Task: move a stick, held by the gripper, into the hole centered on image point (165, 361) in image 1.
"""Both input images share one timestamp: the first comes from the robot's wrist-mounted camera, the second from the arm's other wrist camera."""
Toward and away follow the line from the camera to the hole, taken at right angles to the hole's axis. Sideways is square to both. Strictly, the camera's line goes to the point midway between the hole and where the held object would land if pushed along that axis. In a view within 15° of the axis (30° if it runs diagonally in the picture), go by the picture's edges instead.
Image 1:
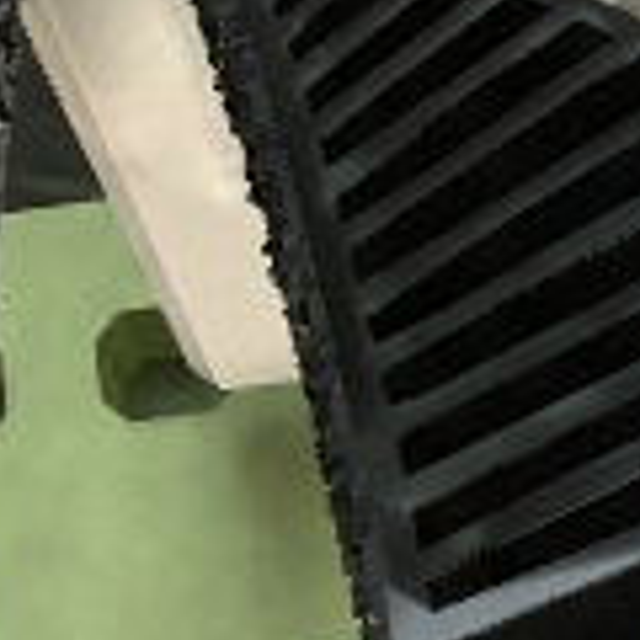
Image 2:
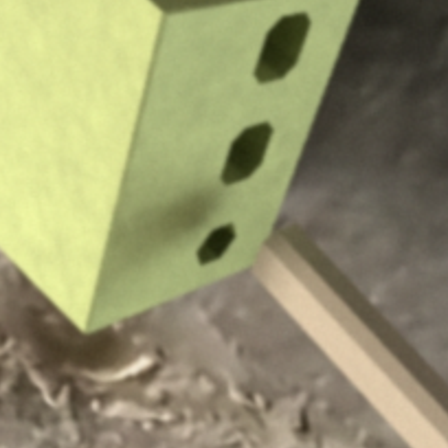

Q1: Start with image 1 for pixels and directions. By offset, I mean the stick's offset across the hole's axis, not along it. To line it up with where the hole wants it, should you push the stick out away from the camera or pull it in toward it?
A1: Push out

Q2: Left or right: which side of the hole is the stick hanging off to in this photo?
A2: right

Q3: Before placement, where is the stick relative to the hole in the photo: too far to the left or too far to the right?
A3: It's too far to the right.

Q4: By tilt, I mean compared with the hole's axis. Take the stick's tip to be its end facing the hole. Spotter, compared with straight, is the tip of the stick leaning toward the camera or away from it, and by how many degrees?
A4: Away from the camera, 5°
